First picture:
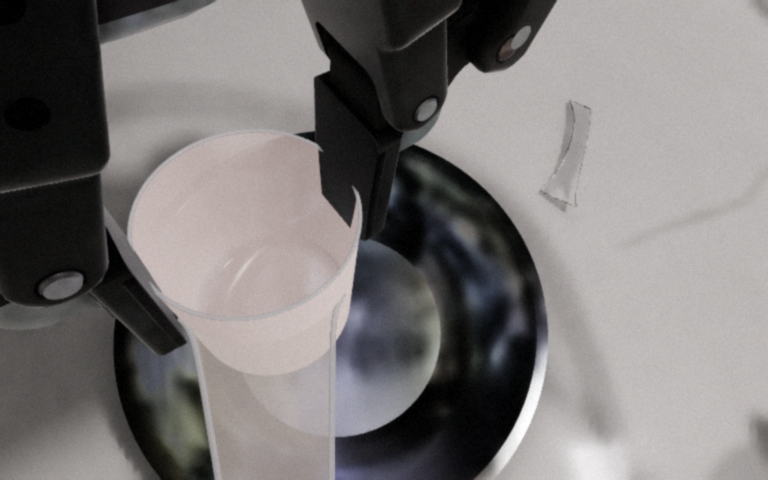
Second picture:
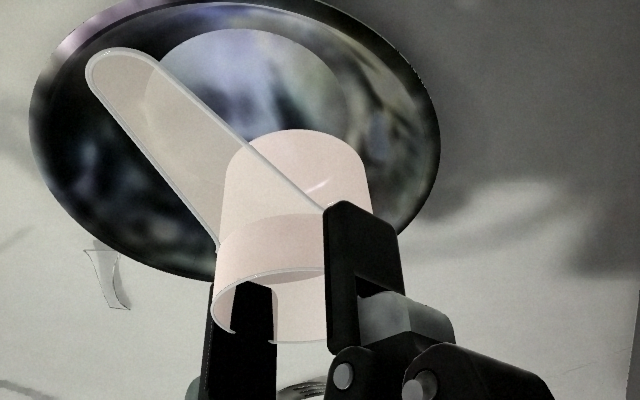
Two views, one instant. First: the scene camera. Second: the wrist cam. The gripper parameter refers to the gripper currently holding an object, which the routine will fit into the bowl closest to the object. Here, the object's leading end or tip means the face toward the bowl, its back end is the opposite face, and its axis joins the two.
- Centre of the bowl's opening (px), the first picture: x=338, y=304
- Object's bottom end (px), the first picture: x=275, y=303
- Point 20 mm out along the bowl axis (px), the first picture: x=337, y=284
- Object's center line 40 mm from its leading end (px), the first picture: x=254, y=232
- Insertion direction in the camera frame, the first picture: [-0.07, 0.41, 0.91]
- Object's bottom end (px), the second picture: x=295, y=172
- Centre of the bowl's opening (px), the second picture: x=242, y=175
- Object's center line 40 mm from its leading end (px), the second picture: x=300, y=284
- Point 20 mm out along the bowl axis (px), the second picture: x=238, y=221
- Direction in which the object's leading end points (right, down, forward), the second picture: [-0.06, -0.81, 0.58]
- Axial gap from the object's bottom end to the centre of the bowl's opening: 4.5 mm
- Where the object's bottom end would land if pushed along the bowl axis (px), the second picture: x=295, y=162
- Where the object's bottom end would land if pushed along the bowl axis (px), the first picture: x=277, y=307
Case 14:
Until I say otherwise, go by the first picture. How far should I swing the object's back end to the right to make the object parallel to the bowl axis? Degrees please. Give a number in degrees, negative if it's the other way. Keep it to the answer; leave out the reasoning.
-2
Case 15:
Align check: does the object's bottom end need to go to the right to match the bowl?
Yes
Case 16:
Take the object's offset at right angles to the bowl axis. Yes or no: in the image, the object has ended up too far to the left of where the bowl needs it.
Yes
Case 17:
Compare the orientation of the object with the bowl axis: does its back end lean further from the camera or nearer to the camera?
Further
